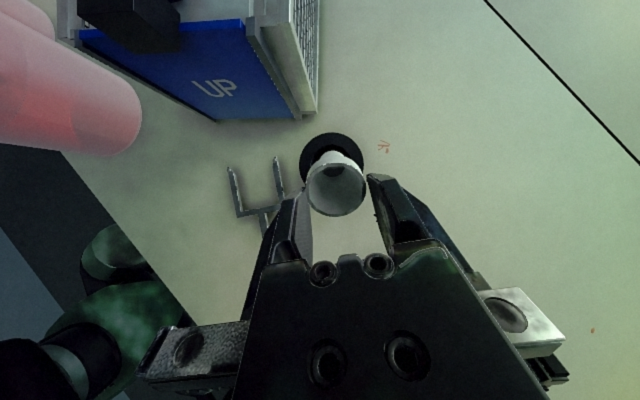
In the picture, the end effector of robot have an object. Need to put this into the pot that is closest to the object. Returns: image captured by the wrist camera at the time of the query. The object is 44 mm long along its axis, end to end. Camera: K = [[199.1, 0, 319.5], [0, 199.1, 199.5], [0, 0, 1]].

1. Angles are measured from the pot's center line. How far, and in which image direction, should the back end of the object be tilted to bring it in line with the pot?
4.3° to the left
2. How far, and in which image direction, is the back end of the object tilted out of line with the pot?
4.3° to the right
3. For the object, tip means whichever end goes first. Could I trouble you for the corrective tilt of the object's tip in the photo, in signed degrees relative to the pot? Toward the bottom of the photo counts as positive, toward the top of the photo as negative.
+27.5°
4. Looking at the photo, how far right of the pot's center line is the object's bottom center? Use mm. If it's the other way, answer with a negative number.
1.6
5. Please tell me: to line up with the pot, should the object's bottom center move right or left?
Left
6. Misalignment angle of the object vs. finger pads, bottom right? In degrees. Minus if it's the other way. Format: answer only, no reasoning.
1.3
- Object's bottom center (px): (332, 164)
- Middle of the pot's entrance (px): (330, 165)
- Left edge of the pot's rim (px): (311, 165)
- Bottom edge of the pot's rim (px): (330, 185)
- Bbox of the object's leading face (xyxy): [318, 150, 346, 177]
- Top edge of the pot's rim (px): (330, 145)
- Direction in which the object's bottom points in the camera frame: [0.02, -0.49, 0.87]
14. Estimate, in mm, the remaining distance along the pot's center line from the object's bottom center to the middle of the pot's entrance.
Hard to tell when looking along the axis: probably 4 to 20 mm. A look from the side would help.
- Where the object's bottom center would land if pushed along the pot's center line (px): (332, 165)
